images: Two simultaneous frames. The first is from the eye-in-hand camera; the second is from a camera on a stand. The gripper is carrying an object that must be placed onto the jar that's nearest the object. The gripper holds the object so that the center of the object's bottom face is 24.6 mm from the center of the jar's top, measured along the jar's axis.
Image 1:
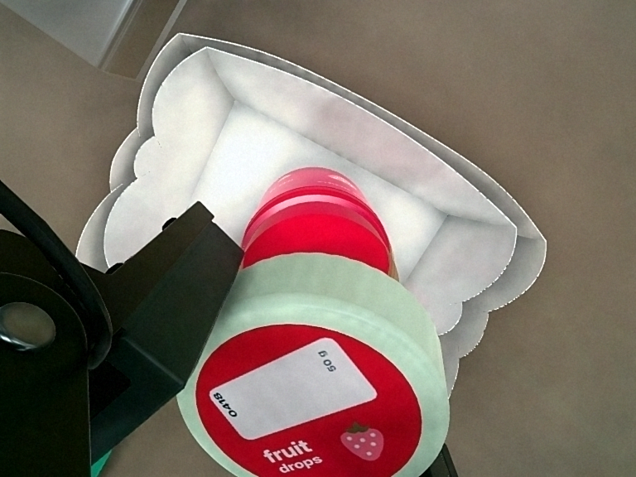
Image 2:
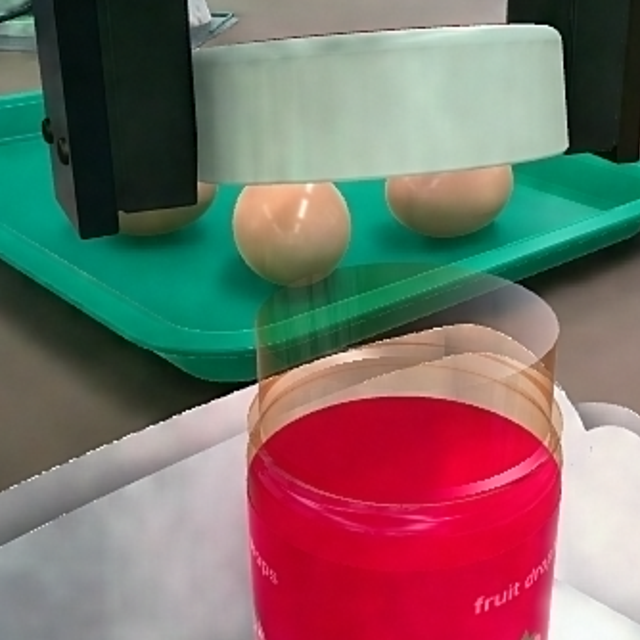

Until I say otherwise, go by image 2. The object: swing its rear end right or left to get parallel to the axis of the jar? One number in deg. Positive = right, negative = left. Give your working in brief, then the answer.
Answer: Leading end at (381, 162)
10 mm back along its center line: (375, 93)
If it were straight, that would be at (381, 95)
The difference has a component of 6.2 px left
At about 6.88 px/mm, that's 6.2 / 6.88 = 0.9 mm
Its rear end leans asin(0.9 / 10) = 5° that way, so its leading end points right
So: 5

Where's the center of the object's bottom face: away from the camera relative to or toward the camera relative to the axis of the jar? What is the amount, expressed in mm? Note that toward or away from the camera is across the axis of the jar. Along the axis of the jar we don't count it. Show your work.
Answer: Image 2: leading end at (381, 162), jar at (407, 317)
Image 1: leading end at (318, 356), jar at (317, 294)
Let g be the gap along the axis, d the offset away from image 2's camera, and s the offset to the right in image 2
s ≈ -4.1 mm
In image 2 it looks 23.0 mm out along the axis: 0.91 g + 0.42 d + 0.01 s = 23.0
In image 1 it looks -0.6 mm across the axis (right is positive): -0.97 d - 0.22 s = -0.6
Solving: g = 24.6 mm, d = 1.5 mm
So: away, 1.5 mm

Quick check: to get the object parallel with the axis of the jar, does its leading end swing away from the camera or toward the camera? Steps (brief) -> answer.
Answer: Leading end at (381, 162)
10 mm back along its center line: (375, 93)
If it were straight, that would be at (381, 95)
The difference has a component of 3.3 px away from the camera
At about 1.58 px/mm, that's 3.3 / 1.58 = 2.1 mm
Its rear end leans asin(2.1 / 10) = 12° that way, so its leading end points toward the camera
So: away
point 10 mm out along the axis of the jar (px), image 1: (318, 310)
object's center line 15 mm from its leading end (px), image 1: (307, 407)
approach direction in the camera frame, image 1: [-0.03, -0.30, 0.95]
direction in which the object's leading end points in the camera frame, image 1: [0.15, -0.43, 0.89]
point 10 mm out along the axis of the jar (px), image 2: (408, 257)
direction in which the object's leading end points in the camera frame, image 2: [0.07, 0.97, 0.21]
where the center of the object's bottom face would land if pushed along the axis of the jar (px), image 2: (381, 312)
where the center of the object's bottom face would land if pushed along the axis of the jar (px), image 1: (315, 308)
